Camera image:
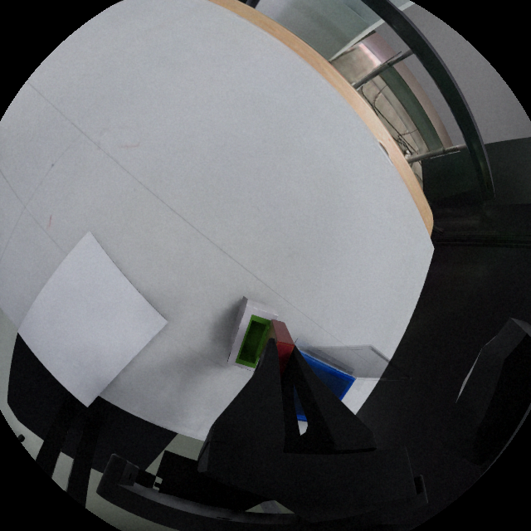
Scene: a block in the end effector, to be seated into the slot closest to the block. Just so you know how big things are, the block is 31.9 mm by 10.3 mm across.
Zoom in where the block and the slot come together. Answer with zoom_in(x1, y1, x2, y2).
zoom_in(230, 280, 330, 380)
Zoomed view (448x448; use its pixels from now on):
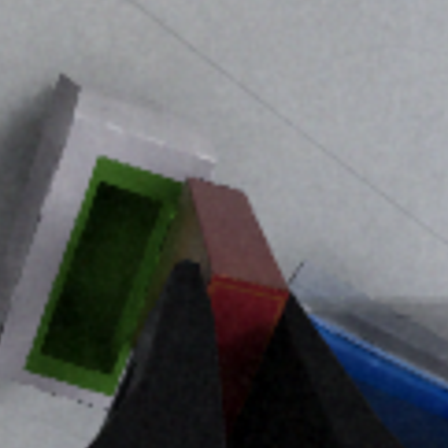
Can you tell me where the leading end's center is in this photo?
(186, 265)
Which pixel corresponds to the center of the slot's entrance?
(105, 282)
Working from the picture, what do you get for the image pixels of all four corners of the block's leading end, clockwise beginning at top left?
(186, 173), (244, 189), (186, 351), (130, 337)
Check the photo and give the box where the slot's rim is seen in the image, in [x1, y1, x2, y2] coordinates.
[38, 180, 176, 375]
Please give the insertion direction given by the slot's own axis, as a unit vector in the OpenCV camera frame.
[-0.04, -0.02, 1.00]
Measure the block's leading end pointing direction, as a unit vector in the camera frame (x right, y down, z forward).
[-0.05, -0.04, 1.00]
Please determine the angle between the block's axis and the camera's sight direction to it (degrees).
22.8
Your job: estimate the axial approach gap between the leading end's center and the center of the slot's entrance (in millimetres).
5
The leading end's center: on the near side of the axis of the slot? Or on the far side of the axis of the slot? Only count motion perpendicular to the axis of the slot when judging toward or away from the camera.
Near side
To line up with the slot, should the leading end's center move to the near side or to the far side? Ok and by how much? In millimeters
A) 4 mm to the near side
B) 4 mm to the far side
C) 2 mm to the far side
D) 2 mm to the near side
B
